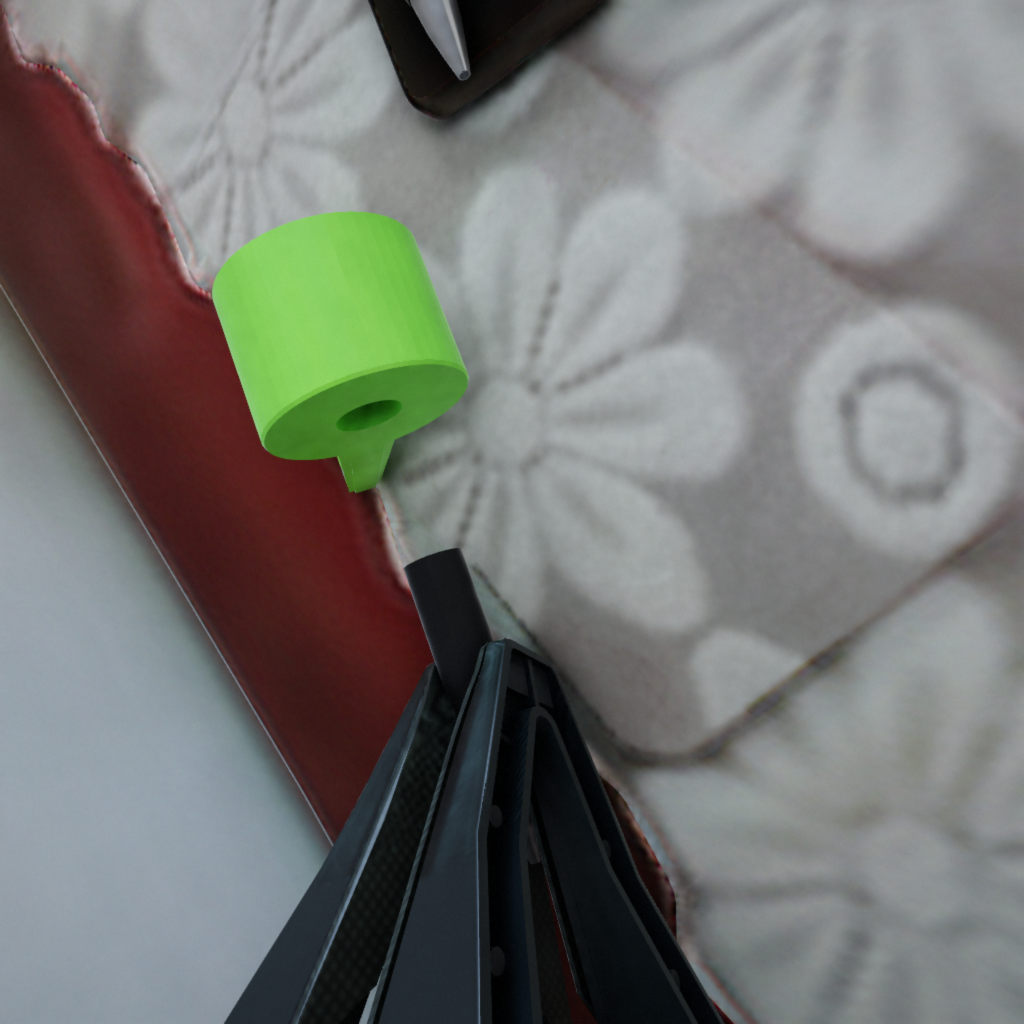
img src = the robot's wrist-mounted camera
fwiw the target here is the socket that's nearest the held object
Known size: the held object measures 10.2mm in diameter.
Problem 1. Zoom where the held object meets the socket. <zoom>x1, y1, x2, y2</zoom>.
<zoom>180, 330, 600, 750</zoom>
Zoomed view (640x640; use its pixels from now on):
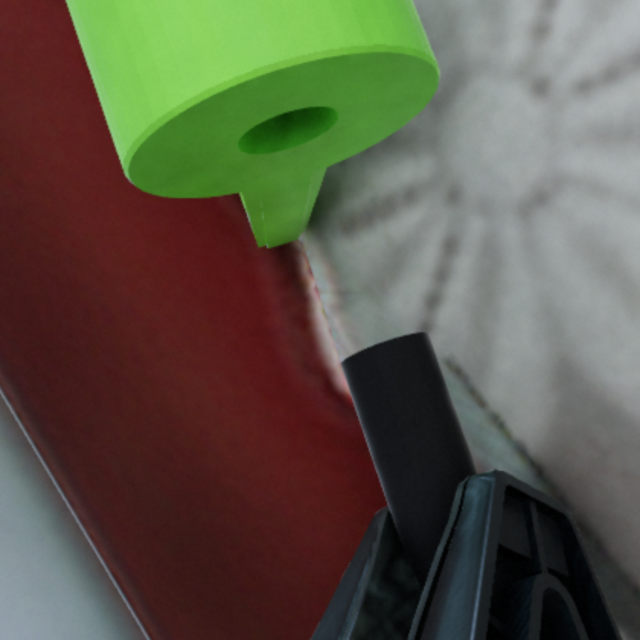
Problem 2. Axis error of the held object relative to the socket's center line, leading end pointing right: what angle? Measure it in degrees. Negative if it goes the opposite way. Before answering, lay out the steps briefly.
Leading end at [384, 349]
10 mm back along its center line: [414, 435]
If it were straight, that would be at [416, 434]
The difference has a component of 1.7 px left
At about 9.26 px/mm, that's 1.7 / 9.26 = 0.2 mm
Its back end leans asin(0.2 / 10) = 1° that way, so its leading end points right
=> 1
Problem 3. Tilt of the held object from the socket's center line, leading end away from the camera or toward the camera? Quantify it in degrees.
1 deg away
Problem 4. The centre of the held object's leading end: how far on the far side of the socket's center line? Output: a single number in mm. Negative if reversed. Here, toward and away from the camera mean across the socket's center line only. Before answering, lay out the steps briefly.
Leading end at [384, 349], socket at [288, 131]
Gap along the axis ≈ 24.2 mm
Pushed straight in, it lands at [311, 150]
Its miss has a component of 26.2 px away from the camera
Scale that way ≈ 2.94 px/mm
Offset = 26.2 / 2.94 = 8.9 mm
=> 8.9
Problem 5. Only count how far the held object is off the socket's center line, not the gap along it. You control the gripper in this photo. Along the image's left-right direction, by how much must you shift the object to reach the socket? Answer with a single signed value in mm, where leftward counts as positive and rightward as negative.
+1.6 mm
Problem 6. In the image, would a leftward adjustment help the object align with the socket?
Yes
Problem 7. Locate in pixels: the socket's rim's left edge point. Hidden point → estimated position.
[237, 148]
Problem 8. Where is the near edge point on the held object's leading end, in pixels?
[382, 341]
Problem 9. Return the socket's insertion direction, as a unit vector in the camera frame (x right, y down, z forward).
[-0.36, -0.92, 0.16]
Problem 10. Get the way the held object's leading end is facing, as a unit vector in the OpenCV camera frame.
[-0.34, -0.92, 0.18]
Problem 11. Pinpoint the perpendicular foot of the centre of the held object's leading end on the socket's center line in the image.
[366, 343]
